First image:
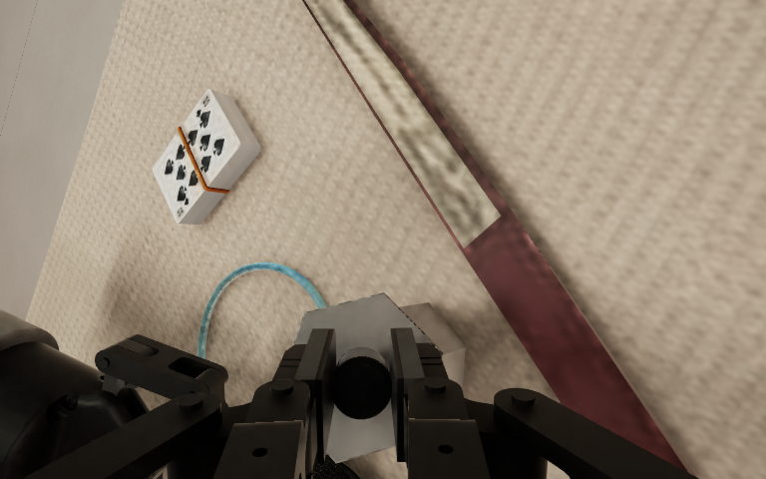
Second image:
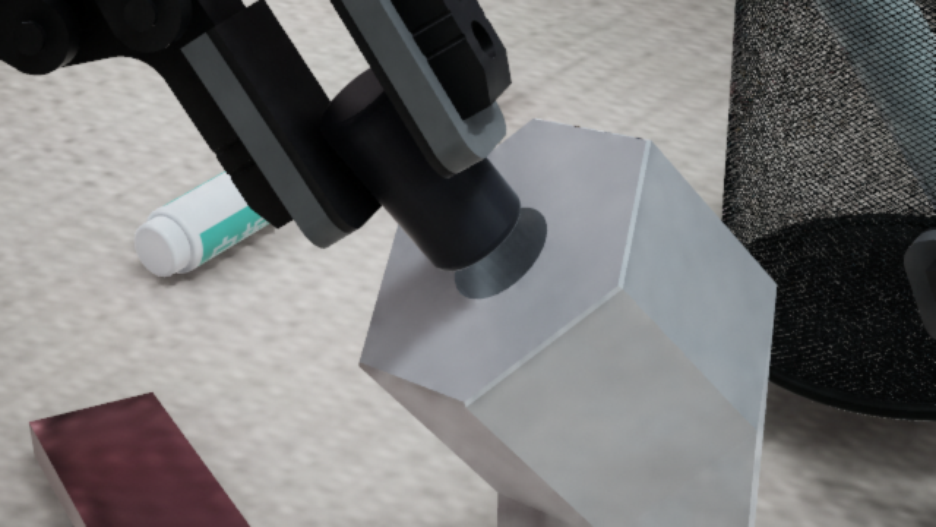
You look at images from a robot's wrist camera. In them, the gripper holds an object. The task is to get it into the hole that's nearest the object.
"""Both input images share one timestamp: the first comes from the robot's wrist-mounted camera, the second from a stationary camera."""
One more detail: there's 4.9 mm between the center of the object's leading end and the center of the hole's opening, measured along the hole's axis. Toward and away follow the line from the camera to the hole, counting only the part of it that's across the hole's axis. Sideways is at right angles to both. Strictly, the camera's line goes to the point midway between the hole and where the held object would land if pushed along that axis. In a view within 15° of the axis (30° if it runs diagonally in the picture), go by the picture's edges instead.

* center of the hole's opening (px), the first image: (361, 373)
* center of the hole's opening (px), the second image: (500, 252)
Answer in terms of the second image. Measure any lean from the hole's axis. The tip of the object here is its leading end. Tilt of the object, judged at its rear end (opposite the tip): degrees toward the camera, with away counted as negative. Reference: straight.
-9.4°
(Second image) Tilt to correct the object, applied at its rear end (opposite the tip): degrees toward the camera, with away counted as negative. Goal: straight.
9.4°
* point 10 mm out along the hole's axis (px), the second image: (463, 215)
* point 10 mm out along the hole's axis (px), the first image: (360, 372)
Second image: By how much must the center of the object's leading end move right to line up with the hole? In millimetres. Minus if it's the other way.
0
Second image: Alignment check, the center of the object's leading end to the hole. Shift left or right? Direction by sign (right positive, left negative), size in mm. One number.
0
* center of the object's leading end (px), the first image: (362, 372)
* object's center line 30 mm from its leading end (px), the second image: (366, 100)
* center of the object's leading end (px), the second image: (480, 236)
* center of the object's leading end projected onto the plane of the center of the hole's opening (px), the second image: (498, 254)
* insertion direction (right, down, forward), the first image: [-0.03, 0.30, 0.95]
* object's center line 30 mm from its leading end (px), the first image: (361, 387)
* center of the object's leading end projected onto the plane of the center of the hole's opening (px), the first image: (362, 373)
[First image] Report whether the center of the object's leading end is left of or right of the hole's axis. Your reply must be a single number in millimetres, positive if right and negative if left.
0
